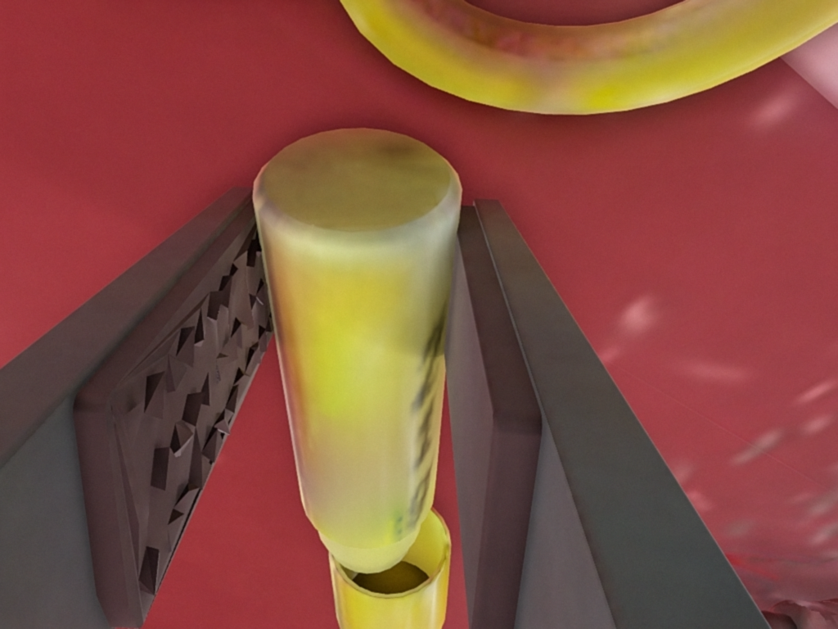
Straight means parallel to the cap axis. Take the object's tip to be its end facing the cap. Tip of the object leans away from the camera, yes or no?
Yes

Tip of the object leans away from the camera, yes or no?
Yes

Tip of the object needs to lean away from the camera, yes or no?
No

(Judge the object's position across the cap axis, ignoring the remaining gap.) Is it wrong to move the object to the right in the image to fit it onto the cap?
No

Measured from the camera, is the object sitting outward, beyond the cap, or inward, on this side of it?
Outward

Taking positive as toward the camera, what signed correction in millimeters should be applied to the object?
+2 mm

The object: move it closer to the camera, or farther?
Closer
